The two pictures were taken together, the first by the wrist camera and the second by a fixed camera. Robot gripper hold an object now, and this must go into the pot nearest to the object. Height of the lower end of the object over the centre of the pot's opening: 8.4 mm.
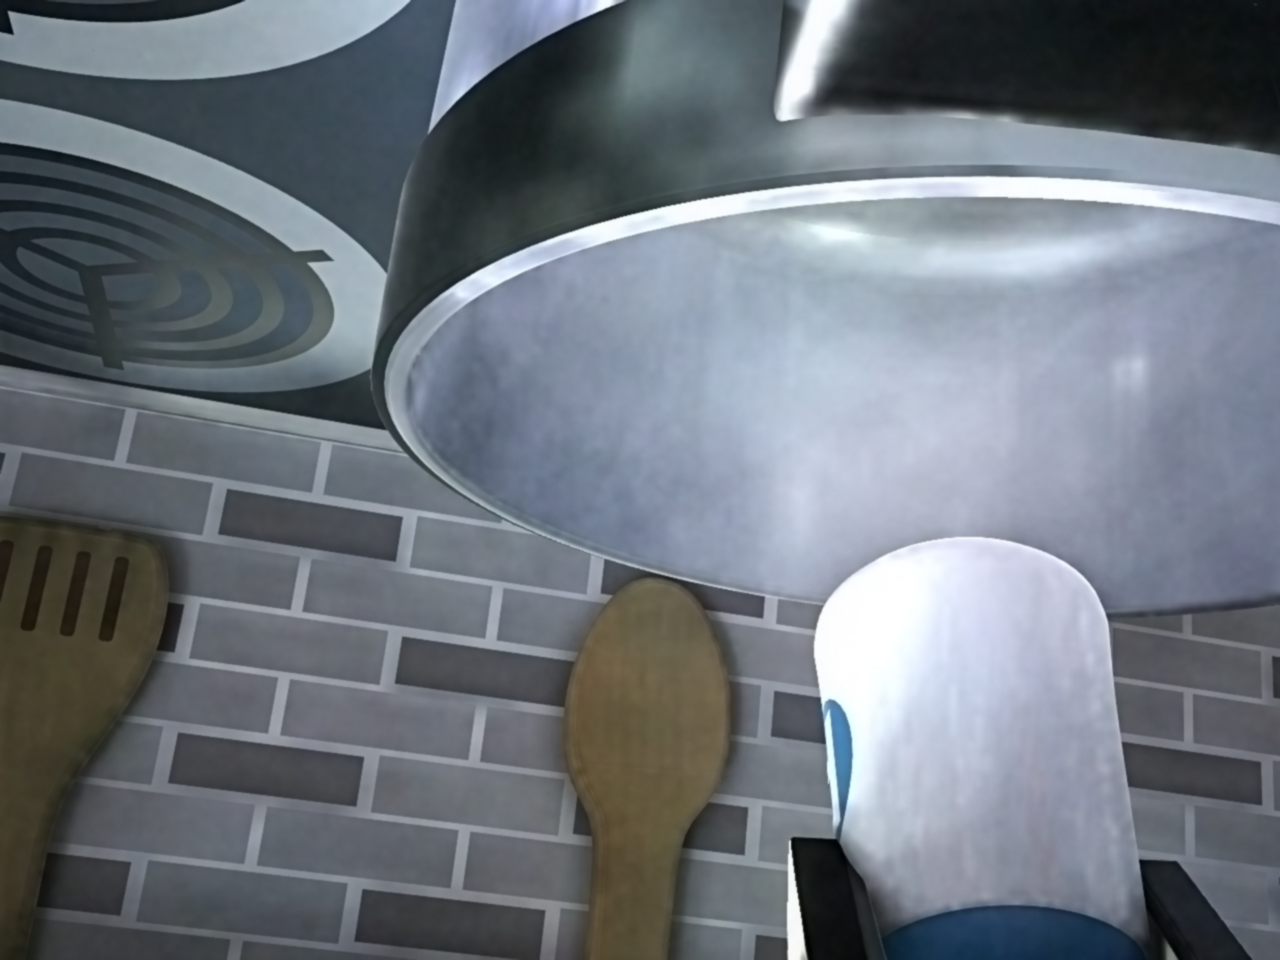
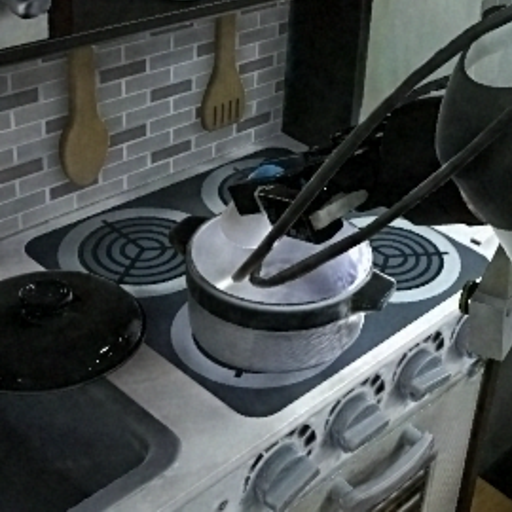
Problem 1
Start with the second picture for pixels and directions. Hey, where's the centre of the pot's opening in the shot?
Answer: (282,250)

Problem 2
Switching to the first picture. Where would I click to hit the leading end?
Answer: (956,621)

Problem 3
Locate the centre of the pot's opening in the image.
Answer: (957,477)

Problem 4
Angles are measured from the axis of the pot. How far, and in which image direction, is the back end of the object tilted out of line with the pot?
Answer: 6.9° to the right

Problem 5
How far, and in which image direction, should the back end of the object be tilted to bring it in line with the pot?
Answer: 6.9° to the left

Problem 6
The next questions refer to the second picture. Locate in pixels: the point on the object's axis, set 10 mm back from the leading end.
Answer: (248,220)

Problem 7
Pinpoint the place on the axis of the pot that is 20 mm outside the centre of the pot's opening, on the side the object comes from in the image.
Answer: (283,225)

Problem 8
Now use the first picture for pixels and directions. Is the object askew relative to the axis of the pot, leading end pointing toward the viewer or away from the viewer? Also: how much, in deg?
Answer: Away, 25.6°

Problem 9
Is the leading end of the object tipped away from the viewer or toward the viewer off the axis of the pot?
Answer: Away

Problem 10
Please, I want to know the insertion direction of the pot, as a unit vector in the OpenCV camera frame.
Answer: [0.10, -0.94, 0.32]

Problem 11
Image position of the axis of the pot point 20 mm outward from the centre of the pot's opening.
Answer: (950,663)

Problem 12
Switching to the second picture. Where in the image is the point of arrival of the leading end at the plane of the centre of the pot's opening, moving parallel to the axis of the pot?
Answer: (242,239)

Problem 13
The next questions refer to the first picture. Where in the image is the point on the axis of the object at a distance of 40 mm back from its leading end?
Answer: (993,923)

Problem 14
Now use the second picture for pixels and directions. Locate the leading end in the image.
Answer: (242,229)

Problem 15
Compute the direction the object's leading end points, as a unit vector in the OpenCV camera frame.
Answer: [-0.52, 0.63, 0.57]

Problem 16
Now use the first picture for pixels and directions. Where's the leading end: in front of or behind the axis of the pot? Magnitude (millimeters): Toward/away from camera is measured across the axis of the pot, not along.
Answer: Behind, 29 mm

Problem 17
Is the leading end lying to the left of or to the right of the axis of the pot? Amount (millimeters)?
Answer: 0 mm

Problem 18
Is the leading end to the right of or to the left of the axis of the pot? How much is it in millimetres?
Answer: 0 mm

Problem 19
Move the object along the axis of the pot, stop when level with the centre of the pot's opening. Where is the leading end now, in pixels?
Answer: (958,554)
